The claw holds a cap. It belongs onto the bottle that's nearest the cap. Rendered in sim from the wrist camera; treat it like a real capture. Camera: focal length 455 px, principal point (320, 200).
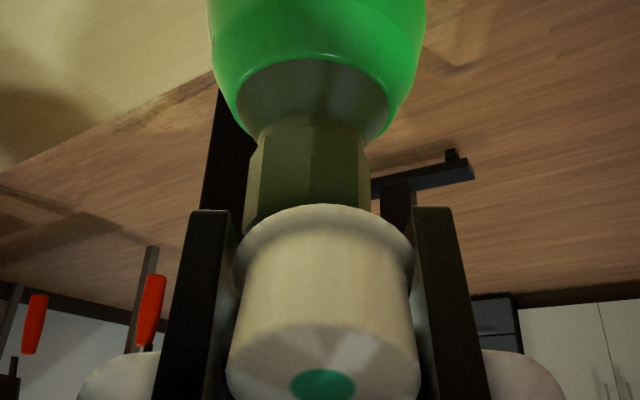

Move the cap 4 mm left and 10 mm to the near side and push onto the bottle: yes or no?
No. That move goes the wrong way. Swing the cap's tail end 27° to the far side, pivoting on its leading end. Shift the cap 4 mm left and 10 mm to the far side. Then guide it straight on.
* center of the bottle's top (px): (306, 236)
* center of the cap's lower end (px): (326, 276)
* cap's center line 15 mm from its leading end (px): (323, 341)
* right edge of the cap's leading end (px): (419, 281)
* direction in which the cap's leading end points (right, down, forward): [0.04, -0.59, 0.80]
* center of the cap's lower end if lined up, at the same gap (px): (304, 289)
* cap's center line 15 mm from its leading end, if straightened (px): (323, 357)
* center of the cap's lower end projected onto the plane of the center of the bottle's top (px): (327, 218)
